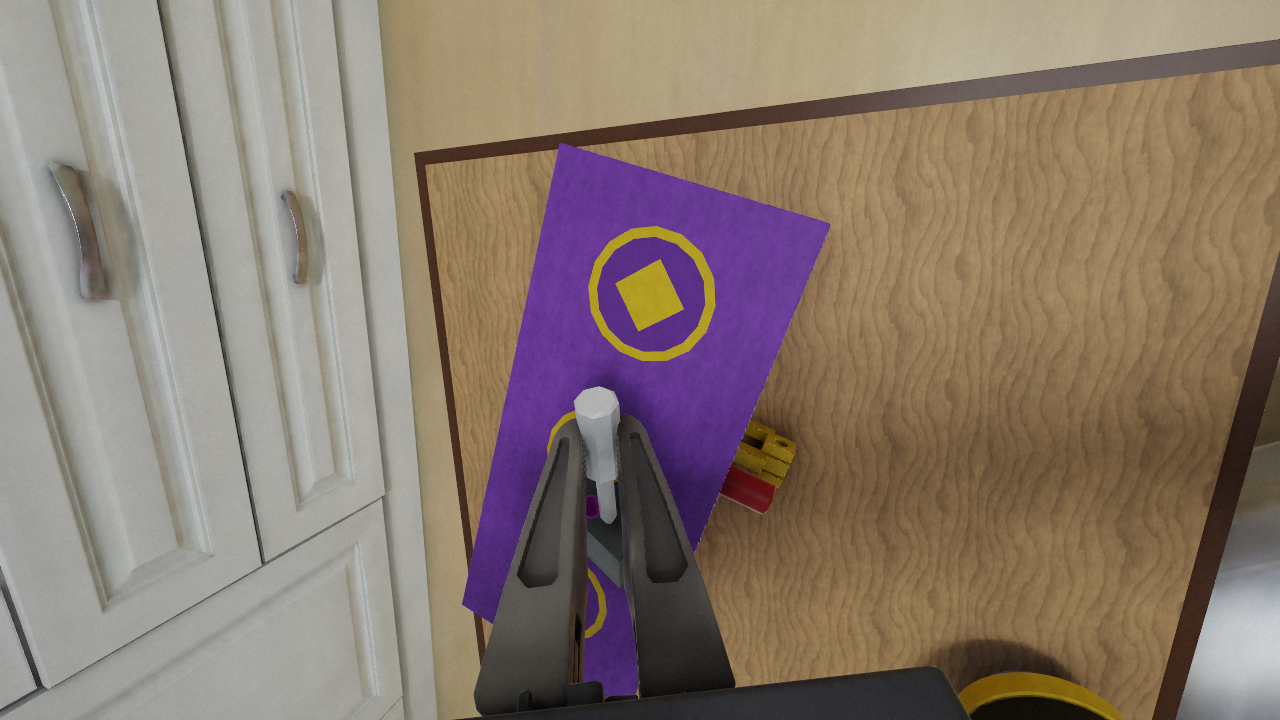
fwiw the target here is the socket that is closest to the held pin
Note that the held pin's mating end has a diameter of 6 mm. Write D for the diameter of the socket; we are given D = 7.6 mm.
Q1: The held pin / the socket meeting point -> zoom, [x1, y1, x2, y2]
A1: [540, 460, 650, 570]
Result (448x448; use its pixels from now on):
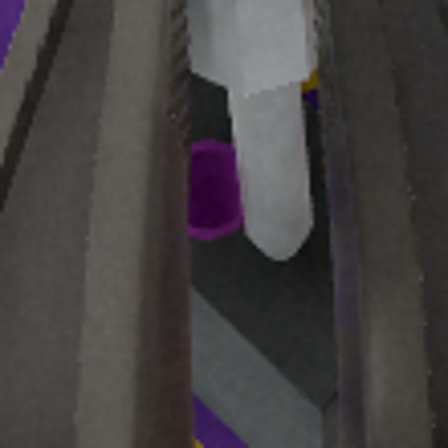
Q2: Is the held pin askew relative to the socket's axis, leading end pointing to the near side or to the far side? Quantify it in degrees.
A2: 12° to the near side
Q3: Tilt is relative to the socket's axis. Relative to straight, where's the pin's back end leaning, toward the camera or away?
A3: It's leaning away from the camera.
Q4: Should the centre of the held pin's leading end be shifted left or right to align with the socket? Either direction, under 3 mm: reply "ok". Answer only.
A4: Left
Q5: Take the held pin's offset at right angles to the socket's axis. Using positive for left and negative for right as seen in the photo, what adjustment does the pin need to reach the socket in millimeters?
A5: +6.0 mm
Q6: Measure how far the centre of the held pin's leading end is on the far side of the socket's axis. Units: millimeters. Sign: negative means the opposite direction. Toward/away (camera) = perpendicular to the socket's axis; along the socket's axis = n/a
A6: -6.4
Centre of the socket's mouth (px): (208, 188)
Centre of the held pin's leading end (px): (281, 245)
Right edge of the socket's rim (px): (249, 183)
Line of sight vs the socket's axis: 21°
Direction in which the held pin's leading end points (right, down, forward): [0.02, 0.76, 0.65]
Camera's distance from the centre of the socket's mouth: 18.8 cm
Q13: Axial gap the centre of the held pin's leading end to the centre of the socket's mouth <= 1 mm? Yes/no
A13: Yes
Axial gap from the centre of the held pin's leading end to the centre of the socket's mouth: 0.5 mm
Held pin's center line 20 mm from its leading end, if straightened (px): (275, 160)
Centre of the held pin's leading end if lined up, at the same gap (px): (208, 186)
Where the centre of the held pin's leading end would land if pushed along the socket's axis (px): (281, 247)
